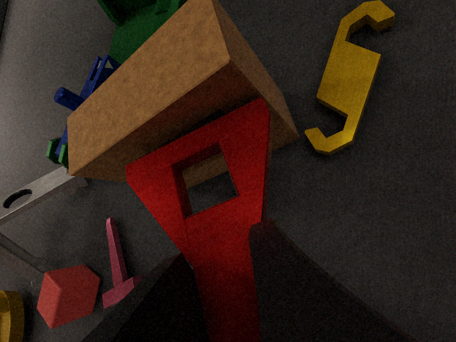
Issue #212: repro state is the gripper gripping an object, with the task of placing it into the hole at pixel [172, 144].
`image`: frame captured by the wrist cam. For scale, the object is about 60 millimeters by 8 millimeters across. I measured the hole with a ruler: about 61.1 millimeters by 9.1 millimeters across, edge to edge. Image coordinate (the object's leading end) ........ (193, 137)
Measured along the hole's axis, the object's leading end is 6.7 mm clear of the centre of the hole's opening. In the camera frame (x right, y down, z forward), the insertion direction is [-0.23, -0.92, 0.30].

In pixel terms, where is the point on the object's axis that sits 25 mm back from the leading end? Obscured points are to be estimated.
(210, 194)
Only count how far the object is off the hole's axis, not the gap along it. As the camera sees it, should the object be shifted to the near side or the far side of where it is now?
the far side
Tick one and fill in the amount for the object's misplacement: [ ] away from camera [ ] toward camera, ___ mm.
Toward camera, 15.4 mm
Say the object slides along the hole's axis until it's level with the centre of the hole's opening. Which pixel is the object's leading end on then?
(189, 123)
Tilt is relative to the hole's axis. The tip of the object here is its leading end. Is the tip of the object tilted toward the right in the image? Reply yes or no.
no
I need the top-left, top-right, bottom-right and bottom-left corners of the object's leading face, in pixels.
(124, 165), (261, 95), (265, 108), (137, 172)
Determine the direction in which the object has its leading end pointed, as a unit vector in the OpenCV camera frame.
[-0.29, -0.85, 0.43]
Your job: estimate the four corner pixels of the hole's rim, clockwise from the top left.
(123, 167), (219, 108), (231, 116), (138, 170)
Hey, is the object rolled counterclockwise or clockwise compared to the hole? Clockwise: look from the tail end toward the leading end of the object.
clockwise
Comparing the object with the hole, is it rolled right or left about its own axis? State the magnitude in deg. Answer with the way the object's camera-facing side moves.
15 deg right
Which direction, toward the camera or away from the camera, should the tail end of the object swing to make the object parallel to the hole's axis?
away
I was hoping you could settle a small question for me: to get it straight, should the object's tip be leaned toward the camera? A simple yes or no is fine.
Yes
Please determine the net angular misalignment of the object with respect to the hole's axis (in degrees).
9
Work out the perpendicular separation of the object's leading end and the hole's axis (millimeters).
18.0
